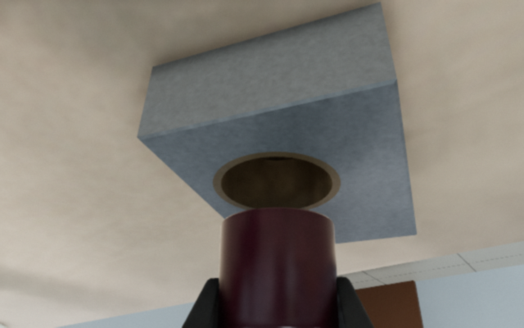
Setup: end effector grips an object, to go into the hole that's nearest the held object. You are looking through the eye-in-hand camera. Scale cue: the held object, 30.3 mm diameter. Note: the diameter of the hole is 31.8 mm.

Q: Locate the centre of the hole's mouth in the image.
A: (276,186)

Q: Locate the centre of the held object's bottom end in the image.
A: (277,226)

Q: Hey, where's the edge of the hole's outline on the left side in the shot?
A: (221,186)

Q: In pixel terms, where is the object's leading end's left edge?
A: (220,227)

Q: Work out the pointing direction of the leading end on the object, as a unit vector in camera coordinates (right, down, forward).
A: [0.01, -0.89, 0.45]

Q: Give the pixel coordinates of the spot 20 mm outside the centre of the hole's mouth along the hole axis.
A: (276,254)

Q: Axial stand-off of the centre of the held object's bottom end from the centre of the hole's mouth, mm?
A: 13 mm

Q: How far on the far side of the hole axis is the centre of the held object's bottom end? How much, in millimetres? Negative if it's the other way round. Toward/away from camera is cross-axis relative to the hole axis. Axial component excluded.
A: -1

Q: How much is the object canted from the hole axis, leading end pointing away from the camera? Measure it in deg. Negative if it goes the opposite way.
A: -5

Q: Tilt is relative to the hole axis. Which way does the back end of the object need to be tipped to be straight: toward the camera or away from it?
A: The back end needs to be tipped toward the camera.
